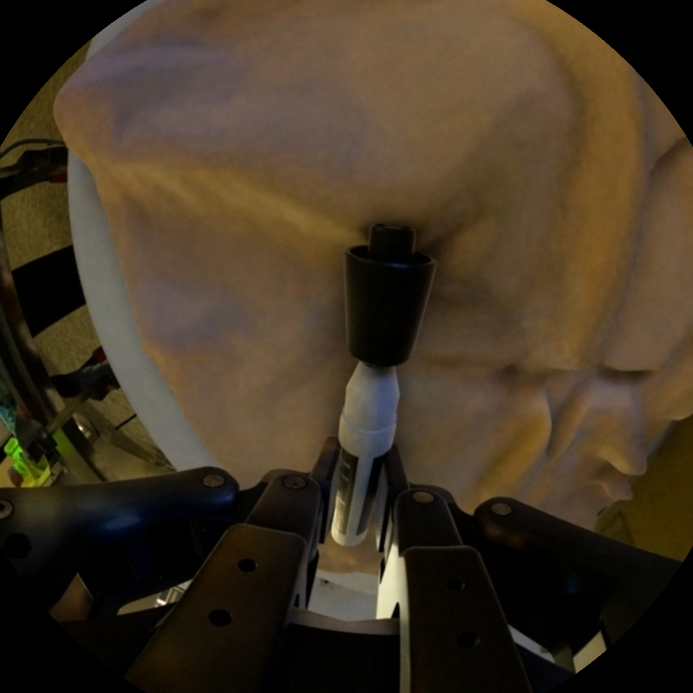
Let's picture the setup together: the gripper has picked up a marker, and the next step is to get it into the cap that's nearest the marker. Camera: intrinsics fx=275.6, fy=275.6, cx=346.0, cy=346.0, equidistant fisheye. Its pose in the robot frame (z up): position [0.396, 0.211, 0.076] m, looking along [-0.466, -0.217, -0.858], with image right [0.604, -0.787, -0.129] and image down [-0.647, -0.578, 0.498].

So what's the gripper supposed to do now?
It's lined up and straight, so push it straight in.

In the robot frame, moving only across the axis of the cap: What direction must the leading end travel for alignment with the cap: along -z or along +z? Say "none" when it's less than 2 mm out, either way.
none

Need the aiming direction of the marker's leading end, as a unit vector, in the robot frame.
[0.83, 0.56, -0.01]

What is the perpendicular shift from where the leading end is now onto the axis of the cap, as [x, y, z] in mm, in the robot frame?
[0.1, -0.1, 0.1]

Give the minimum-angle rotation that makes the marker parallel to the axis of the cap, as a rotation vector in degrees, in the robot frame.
[1, -1, 1]
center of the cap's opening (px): [379, 348]
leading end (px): [377, 360]
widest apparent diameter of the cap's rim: 61 px
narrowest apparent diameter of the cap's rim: 31 px
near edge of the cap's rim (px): [377, 365]
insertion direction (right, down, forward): [0.05, -0.86, -0.51]
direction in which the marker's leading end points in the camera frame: [0.06, -0.86, -0.50]
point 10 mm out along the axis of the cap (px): [375, 381]
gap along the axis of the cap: 3.5 mm
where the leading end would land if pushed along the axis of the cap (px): [379, 348]
